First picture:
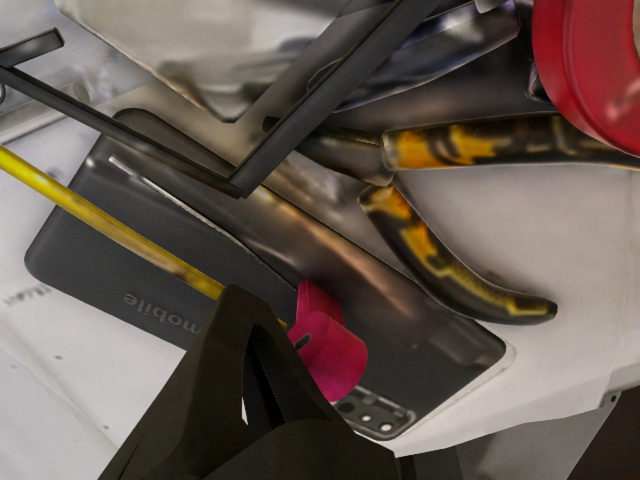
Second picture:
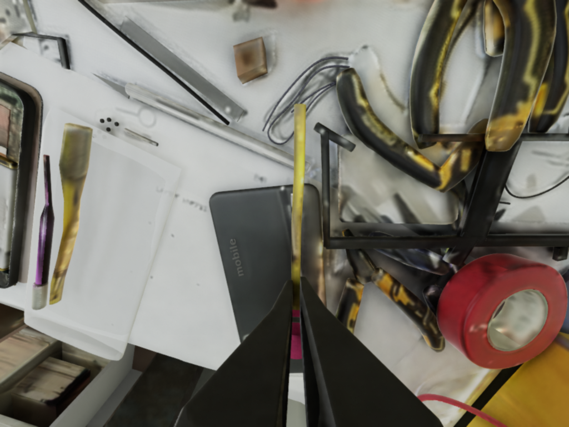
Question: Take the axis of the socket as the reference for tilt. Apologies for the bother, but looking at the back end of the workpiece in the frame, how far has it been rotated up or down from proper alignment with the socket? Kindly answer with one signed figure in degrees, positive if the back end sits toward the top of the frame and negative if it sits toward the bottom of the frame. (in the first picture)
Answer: -2°

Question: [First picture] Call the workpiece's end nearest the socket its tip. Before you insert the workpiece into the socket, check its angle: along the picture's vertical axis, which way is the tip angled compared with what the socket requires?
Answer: Up

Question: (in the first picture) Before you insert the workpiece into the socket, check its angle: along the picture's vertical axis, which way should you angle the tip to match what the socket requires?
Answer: Down

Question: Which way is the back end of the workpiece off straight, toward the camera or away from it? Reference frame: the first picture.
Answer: Toward the camera, by 2°.

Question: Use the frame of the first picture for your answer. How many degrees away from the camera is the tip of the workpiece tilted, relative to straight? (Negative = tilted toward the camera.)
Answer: 2°

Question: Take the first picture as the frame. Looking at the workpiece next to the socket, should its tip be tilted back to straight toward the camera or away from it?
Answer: Its tip should be tilted back toward the camera.
